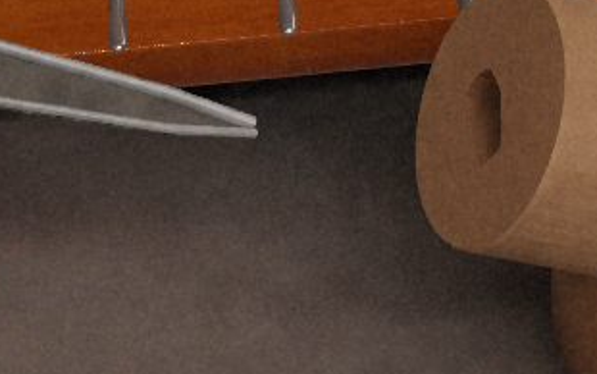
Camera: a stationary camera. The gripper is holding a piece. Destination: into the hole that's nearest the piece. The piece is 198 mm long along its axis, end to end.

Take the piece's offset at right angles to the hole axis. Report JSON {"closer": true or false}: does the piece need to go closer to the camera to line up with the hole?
{"closer": false}

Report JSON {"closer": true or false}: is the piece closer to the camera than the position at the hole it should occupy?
{"closer": true}

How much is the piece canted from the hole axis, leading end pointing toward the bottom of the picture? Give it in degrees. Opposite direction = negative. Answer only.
0

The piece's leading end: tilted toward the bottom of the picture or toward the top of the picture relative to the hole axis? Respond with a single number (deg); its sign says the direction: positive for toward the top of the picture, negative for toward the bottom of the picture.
0

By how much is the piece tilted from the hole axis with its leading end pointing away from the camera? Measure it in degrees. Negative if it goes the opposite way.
+4

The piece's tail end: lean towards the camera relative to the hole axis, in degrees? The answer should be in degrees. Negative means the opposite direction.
+4

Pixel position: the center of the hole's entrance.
(486, 113)

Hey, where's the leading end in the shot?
(254, 127)

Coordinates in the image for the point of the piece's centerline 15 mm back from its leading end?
(139, 101)

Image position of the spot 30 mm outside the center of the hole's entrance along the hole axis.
(270, 63)

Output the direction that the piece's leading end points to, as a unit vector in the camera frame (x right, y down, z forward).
[0.81, 0.20, 0.56]

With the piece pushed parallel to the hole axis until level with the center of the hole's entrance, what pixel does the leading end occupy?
(489, 177)

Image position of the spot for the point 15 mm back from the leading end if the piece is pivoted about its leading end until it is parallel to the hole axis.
(134, 102)
